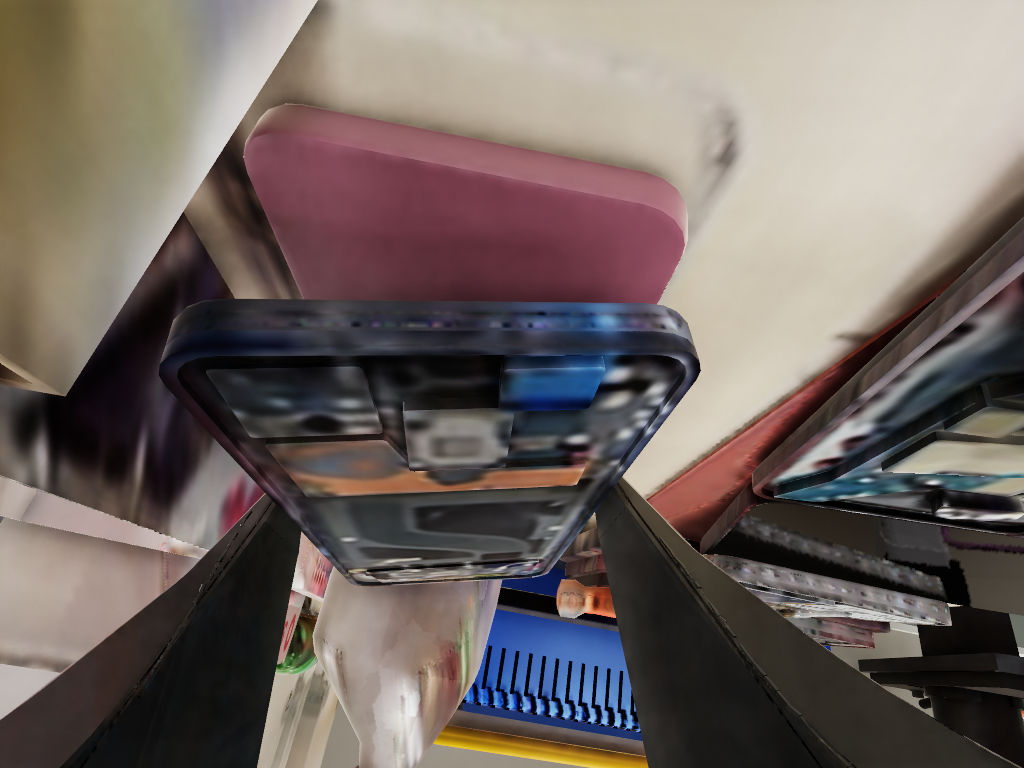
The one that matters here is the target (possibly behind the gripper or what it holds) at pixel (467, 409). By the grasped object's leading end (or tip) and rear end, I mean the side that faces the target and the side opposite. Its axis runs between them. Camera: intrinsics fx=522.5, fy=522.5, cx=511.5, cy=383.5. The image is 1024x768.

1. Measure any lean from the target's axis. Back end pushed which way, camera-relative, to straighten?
Away from the camera.
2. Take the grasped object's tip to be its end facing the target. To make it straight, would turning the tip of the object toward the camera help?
Yes
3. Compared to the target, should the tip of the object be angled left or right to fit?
Right.
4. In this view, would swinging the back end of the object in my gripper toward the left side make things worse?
No
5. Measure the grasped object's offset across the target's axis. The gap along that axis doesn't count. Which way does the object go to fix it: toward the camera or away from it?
Toward the camera, 5.2 mm.
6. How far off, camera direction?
5.2 mm too far from the camera.
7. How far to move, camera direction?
5.2 mm toward the camera.
